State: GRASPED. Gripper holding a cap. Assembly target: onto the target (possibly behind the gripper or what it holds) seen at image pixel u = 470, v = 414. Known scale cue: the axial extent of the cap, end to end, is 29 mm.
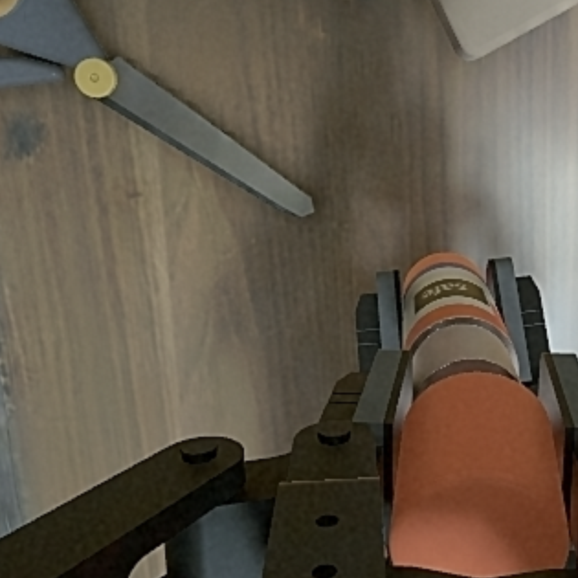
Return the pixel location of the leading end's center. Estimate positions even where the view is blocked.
(476, 437)
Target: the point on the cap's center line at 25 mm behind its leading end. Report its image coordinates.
(479, 533)
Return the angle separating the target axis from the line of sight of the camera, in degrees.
24.2°
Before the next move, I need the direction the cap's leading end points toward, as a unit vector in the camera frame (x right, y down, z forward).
[0.00, -0.37, 0.93]
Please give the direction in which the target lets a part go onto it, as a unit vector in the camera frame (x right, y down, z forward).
[-0.08, -0.22, 0.97]
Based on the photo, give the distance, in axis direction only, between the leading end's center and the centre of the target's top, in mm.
17.2 mm
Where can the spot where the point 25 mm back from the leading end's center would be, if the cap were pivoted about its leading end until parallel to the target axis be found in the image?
(492, 510)
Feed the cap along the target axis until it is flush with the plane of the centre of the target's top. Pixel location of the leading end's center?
(468, 400)
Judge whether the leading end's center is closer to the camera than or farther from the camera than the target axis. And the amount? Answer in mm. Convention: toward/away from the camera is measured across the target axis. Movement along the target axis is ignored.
Closer, 3.1 mm
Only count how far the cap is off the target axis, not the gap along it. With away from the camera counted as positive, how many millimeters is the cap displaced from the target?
-3.1 mm
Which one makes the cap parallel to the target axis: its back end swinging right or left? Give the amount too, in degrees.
Right, 6.3°
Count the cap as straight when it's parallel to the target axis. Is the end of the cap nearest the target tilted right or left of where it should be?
right
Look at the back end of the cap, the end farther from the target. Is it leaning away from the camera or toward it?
Away
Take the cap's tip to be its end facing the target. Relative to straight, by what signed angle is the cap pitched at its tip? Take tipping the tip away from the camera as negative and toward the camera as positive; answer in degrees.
+7.8°
